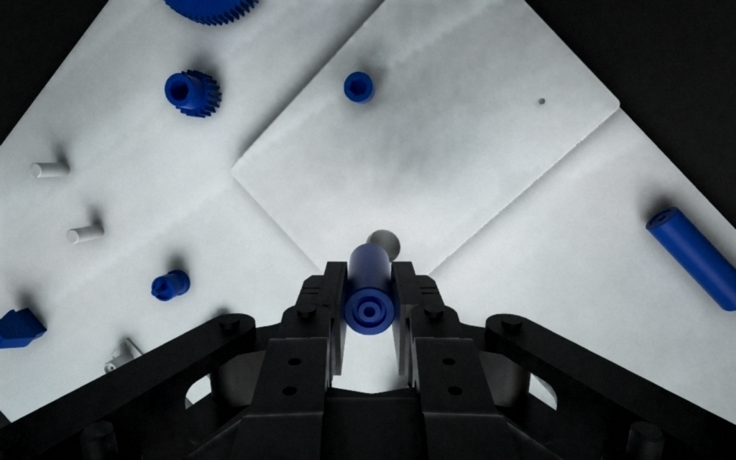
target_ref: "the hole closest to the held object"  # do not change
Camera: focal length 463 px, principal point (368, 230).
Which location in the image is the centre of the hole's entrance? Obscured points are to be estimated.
(382, 246)
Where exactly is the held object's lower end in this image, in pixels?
(369, 261)
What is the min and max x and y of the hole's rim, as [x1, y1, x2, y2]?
[365, 229, 399, 263]
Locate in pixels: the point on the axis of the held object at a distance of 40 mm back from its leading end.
(369, 300)
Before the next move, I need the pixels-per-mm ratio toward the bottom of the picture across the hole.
2.0
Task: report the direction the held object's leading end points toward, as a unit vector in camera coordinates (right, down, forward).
[0.00, -0.25, 0.97]
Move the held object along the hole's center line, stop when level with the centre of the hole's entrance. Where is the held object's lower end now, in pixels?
(381, 246)
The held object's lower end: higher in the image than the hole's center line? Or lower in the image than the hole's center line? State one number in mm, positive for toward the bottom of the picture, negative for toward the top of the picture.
0.1
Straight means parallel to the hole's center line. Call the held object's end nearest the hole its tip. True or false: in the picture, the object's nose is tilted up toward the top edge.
True
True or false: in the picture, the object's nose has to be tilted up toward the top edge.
False
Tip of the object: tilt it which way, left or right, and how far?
10° to the right
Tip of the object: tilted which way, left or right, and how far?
10° to the left
